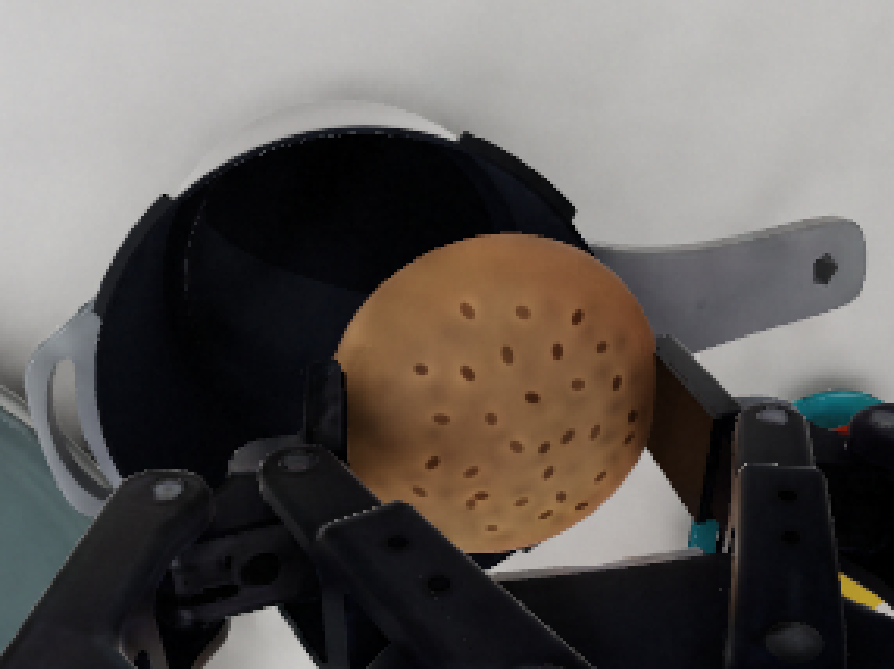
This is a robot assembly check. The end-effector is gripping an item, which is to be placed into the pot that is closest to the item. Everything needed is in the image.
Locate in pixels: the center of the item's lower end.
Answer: [493, 393]
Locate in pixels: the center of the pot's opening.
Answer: [361, 396]
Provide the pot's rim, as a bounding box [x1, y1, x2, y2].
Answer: [103, 133, 610, 598]
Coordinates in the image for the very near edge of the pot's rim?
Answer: [272, 148]
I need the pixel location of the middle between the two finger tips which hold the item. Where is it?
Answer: [490, 381]
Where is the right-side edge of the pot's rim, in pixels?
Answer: [607, 312]
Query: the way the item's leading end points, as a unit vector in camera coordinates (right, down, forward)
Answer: [0.02, -0.30, 0.95]
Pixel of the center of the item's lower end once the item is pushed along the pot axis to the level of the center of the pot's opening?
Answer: [483, 374]
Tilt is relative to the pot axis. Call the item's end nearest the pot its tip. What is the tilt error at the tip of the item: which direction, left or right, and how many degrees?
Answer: Right, 4°
